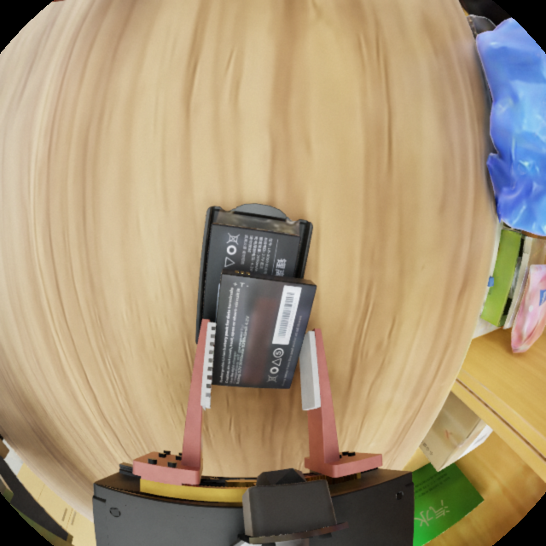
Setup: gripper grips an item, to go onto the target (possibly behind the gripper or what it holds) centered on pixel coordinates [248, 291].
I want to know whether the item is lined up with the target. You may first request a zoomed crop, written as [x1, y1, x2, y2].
[110, 210, 390, 490]
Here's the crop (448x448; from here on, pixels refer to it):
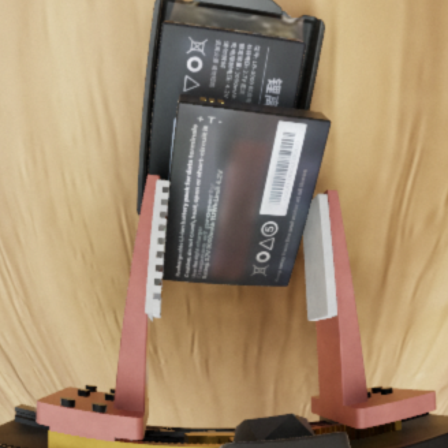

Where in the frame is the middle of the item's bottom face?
(237, 194)

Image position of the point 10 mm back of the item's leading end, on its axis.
(240, 209)

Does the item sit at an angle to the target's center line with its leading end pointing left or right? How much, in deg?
0°

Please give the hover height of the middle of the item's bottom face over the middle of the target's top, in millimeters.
4.4 mm

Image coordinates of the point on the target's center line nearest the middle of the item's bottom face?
(222, 135)

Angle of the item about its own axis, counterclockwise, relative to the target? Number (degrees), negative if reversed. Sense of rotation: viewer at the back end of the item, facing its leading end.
-1

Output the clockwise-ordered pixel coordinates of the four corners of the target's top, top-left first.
(161, 20), (308, 41), (273, 220), (144, 211)

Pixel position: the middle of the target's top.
(221, 131)

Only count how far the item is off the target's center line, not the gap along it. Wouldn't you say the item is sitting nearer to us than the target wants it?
No

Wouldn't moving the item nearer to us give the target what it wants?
Yes

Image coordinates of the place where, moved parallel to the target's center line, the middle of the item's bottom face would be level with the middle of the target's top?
(235, 189)
